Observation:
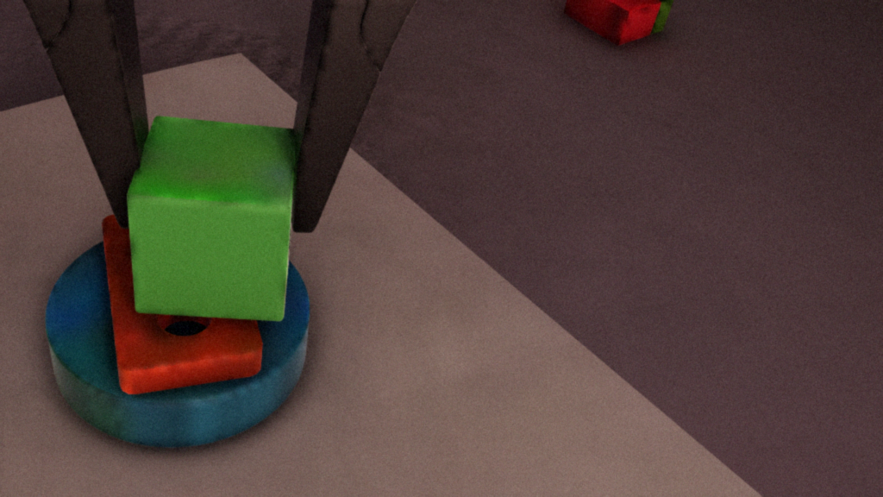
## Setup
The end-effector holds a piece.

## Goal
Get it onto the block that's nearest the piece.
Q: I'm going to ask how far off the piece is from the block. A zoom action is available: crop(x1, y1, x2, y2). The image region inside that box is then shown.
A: crop(0, 47, 450, 497)
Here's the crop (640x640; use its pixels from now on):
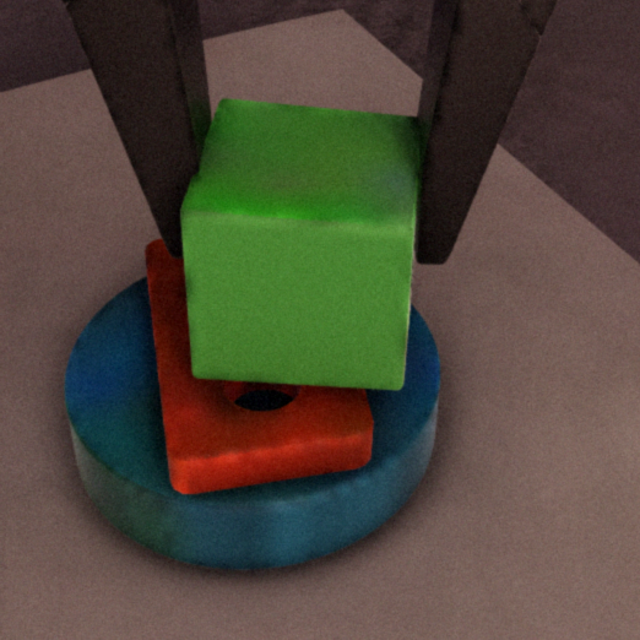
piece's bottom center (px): (310, 322)
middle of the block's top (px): (253, 329)
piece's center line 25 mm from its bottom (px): (311, 172)
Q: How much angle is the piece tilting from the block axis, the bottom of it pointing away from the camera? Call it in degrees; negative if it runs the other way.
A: -4
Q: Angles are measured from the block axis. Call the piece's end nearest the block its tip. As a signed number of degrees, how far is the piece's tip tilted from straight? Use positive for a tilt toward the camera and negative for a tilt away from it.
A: +4°
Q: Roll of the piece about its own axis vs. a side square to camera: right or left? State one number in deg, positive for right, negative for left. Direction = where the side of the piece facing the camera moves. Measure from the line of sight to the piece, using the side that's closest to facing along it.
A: -6
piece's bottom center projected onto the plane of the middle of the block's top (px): (310, 328)
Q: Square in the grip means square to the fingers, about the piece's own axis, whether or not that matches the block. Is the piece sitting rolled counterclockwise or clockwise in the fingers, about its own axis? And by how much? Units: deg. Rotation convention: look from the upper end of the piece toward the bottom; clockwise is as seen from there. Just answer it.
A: clockwise, 5 degrees
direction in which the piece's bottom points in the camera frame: [-0.16, 0.79, 0.60]
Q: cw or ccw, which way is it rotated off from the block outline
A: cw
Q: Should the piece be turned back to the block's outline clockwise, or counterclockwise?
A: counterclockwise
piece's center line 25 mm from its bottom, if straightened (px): (310, 180)
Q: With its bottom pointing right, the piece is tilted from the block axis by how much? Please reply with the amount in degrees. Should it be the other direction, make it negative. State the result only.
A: -1
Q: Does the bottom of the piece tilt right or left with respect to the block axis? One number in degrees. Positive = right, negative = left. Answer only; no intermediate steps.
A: -1
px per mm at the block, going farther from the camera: 5.0
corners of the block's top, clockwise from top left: (142, 237), (322, 222), (378, 431), (167, 464)
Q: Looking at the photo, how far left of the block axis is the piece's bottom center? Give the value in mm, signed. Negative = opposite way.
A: -8
